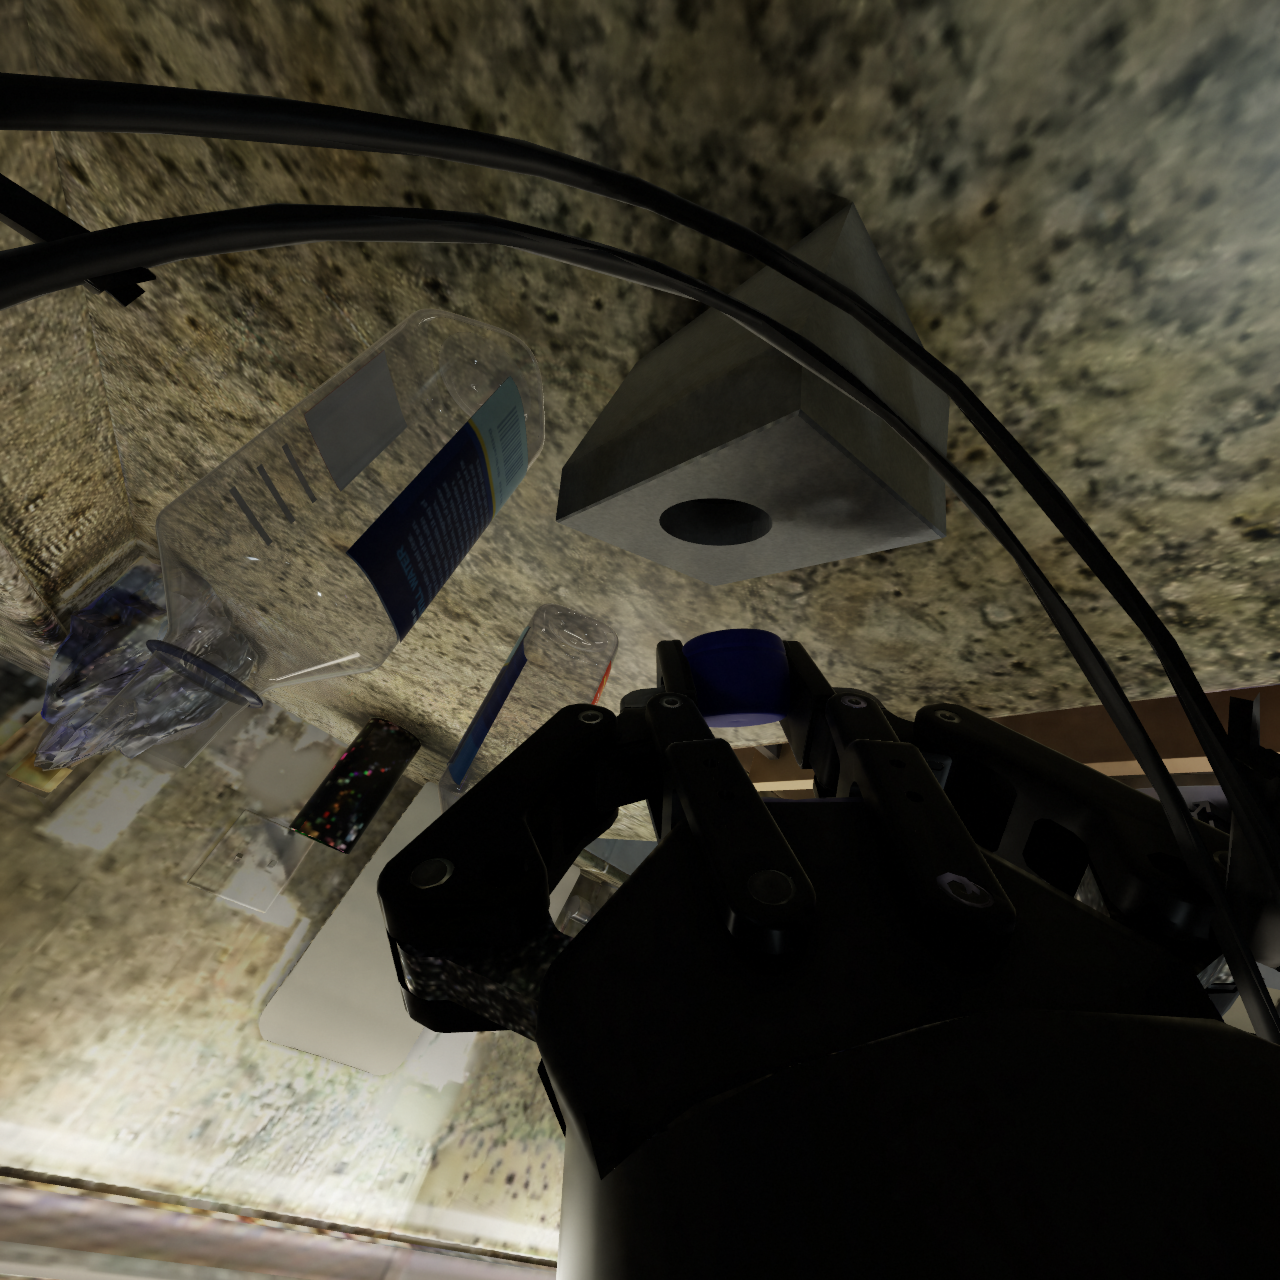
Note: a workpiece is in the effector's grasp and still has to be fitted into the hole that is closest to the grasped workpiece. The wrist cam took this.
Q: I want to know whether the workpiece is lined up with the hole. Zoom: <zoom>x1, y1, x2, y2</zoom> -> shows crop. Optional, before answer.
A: <zoom>500, 400, 880, 780</zoom>
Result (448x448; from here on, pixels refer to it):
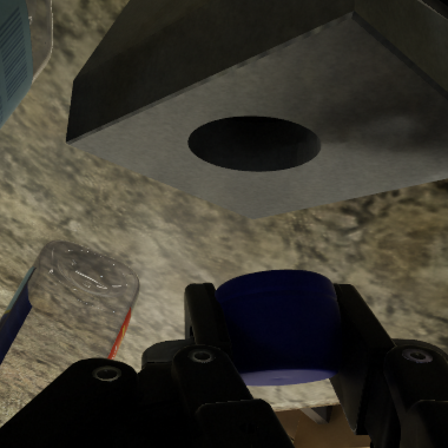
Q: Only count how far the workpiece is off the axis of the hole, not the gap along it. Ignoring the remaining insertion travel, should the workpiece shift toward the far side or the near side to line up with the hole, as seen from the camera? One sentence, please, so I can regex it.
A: It should shift toward the near side.
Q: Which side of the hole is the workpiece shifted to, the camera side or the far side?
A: The far side, 13.9 mm.
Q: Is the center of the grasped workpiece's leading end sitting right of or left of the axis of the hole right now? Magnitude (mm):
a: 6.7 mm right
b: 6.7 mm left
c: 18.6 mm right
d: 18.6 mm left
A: a
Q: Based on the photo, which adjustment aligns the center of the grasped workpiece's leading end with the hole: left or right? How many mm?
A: 6.7 mm left
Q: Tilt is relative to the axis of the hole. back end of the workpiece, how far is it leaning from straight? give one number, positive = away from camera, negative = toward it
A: -5°
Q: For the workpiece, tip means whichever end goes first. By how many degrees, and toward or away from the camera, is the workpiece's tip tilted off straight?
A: 5 degrees, away from the camera.
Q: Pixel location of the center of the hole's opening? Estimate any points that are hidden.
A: (253, 146)
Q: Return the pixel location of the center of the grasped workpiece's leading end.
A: (272, 286)
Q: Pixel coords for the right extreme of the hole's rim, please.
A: (320, 148)
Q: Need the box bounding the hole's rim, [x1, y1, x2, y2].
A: [187, 116, 321, 171]
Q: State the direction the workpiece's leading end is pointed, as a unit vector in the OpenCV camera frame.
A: [-0.04, -0.95, 0.30]
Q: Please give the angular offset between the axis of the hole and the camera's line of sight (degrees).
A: 66
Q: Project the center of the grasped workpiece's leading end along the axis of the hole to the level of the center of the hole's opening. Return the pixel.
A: (278, 169)
